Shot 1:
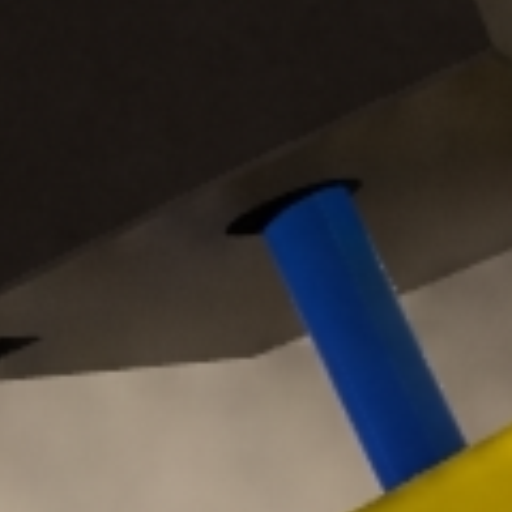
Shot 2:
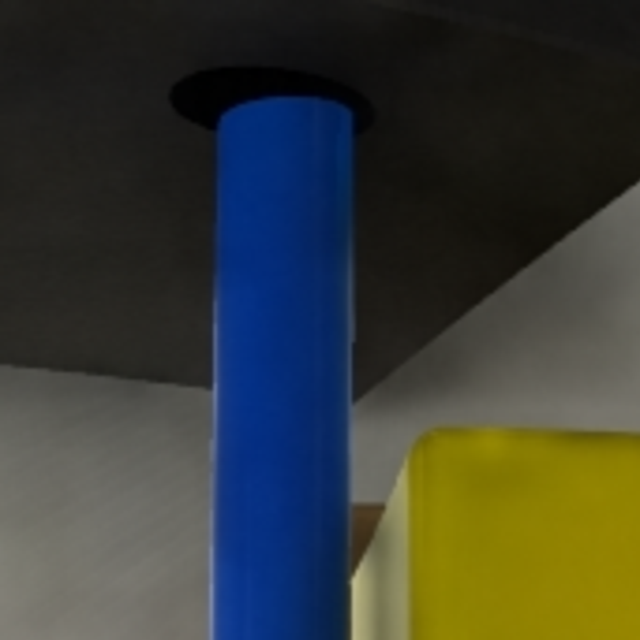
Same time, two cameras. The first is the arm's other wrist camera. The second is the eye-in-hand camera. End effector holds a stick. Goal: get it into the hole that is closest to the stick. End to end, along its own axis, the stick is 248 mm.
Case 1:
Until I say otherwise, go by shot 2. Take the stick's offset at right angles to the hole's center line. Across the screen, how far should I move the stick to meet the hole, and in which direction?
1 mm to the left
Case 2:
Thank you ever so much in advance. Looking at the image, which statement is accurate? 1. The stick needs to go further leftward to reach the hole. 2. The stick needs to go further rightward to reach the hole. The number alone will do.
1
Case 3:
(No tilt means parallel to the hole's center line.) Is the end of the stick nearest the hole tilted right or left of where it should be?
left
